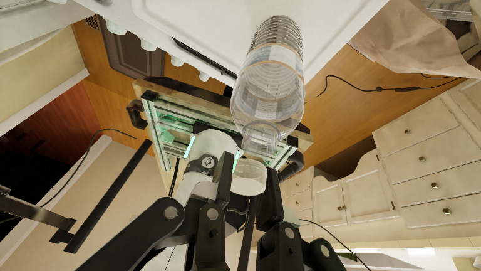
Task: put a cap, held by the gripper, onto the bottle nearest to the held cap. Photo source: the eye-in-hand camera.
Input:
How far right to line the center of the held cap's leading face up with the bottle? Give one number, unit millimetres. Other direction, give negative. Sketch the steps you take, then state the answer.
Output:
Leading end at x=247, y=169, bottle at x=258, y=147
Gap along the axis ≈ 12.8 mm
Pushed straight on, it lands at x=250, y=154
Its miss has a component of 7.2 px left
Scale that way ≈ 1.39 px/mm
Offset = 7.2 / 1.39 = 5.2 mm
So: 5.2
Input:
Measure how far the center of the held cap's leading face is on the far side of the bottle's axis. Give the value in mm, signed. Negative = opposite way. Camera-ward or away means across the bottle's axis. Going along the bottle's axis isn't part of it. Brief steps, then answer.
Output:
Leading end at x=247, y=169, bottle at x=258, y=147
Gap along the axis ≈ 12.8 mm
Pushed straight on, it lands at x=250, y=154
Its miss has a component of 8.9 px farther from the camera
Scale that way ≈ 0.81 px/mm
Offset = 8.9 / 0.81 = 11.0 mm
So: 11.0
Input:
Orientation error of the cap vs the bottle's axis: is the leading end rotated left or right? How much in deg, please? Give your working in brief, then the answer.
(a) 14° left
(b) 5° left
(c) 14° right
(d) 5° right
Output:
Leading end at x=247, y=169
10 mm back along its center line: x=245, y=183
If it were straight, that would be at x=244, y=182
The difference has a component of 1.3 px right
At about 1.52 px/mm, that's 1.3 / 1.52 = 0.9 mm
Its tail end leans asin(0.9 / 10) = 5° that way, so its leading end points left
So: b
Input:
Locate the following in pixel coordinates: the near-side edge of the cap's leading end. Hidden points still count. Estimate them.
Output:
x=248, y=158
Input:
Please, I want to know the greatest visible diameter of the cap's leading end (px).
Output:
40 px
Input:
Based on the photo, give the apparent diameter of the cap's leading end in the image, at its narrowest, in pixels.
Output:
21 px
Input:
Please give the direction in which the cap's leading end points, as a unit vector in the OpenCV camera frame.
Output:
[0.12, -0.74, 0.66]
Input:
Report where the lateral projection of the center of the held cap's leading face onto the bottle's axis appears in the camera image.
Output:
x=256, y=163
